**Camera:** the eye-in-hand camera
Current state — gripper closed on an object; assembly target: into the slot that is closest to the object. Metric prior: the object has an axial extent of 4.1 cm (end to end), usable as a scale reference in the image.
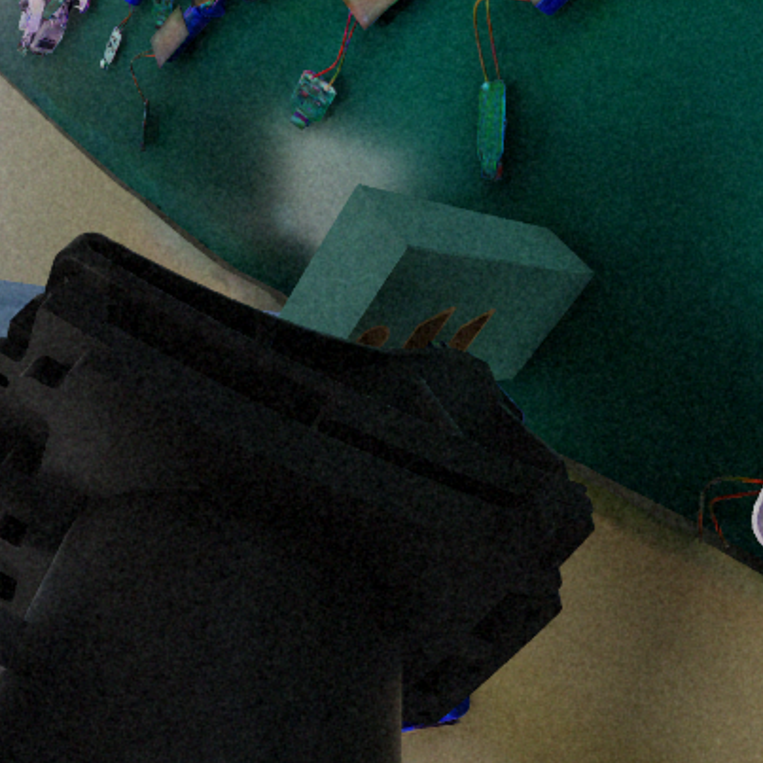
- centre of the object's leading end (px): (427, 352)
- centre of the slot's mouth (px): (419, 341)
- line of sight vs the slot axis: 61°
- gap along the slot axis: 4.7 mm
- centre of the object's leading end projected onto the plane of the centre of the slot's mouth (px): (419, 341)
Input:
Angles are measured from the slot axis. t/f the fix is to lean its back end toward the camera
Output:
false
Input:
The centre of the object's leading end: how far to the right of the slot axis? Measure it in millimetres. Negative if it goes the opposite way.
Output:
-0.1
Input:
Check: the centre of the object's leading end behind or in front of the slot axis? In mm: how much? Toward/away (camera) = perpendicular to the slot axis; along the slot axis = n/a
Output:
0.0 mm
